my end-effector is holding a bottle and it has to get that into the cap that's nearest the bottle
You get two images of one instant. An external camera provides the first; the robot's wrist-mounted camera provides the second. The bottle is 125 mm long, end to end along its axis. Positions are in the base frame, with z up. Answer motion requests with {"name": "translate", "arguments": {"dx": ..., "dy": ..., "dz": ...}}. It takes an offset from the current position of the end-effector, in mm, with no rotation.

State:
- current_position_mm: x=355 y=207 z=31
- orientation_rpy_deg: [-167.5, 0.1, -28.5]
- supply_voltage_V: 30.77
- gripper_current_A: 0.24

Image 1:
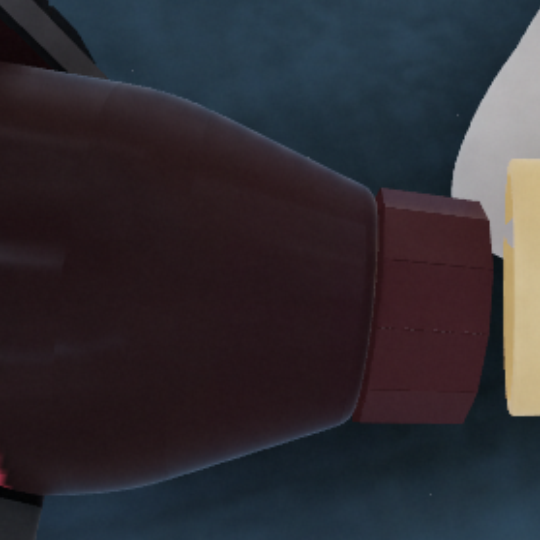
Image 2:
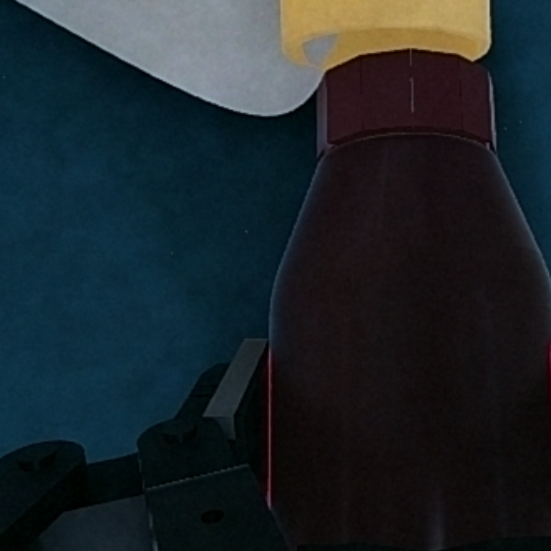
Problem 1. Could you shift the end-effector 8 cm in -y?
{"name": "translate", "arguments": {"dx": 0, "dy": -80, "dz": 0}}
